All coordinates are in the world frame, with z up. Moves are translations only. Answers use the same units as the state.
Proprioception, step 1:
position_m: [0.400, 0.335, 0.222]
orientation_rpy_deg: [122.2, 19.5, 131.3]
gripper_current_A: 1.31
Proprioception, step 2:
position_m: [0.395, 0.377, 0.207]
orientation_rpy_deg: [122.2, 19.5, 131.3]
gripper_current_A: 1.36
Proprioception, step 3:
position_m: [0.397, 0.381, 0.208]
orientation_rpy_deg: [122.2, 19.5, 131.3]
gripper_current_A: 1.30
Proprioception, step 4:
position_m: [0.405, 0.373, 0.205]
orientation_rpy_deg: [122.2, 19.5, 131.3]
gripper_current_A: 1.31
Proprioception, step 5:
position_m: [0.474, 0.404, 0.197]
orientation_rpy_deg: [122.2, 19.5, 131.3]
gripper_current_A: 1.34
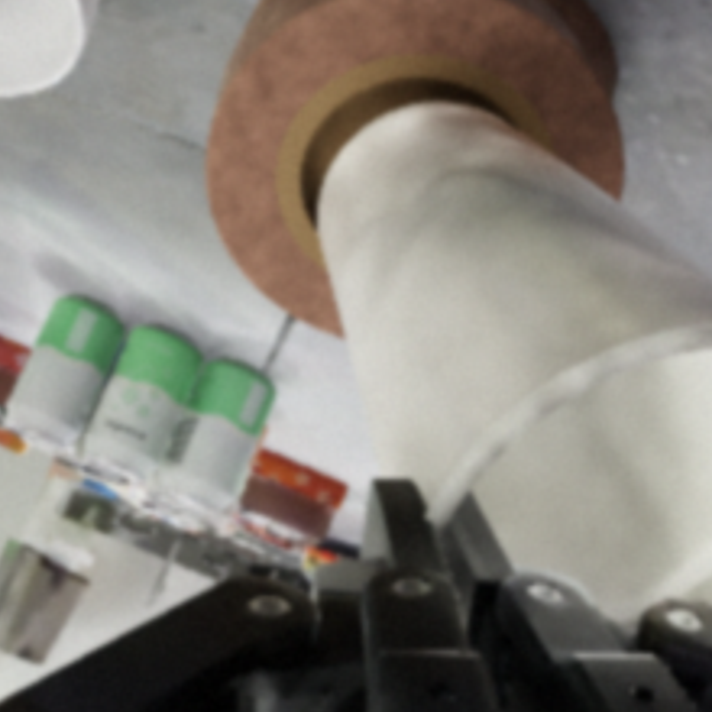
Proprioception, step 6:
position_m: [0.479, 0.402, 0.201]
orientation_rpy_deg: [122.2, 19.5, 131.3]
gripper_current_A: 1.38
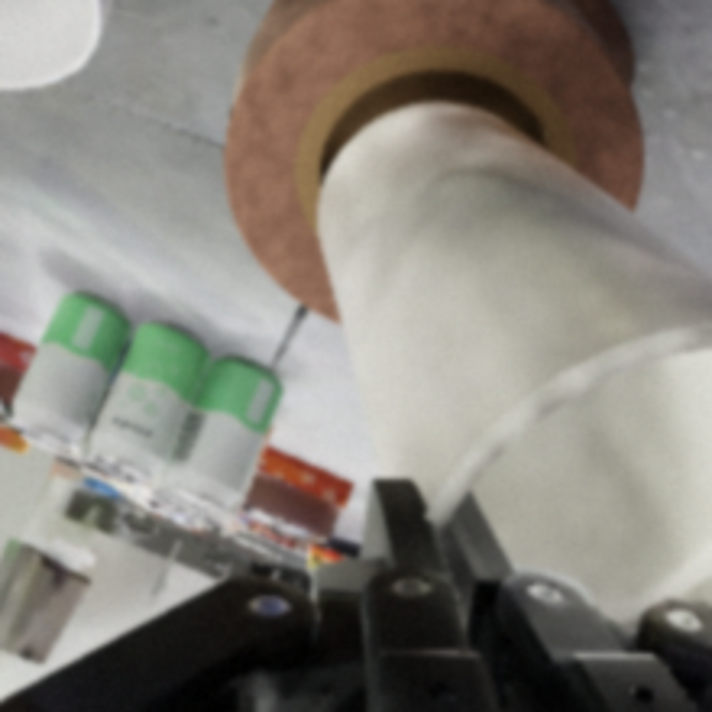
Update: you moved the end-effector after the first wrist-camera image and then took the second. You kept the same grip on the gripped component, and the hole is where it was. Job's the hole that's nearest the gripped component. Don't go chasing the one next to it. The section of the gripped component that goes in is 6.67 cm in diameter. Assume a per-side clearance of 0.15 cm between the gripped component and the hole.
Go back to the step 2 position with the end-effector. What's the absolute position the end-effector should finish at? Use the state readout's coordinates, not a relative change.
[0.395, 0.377, 0.207]
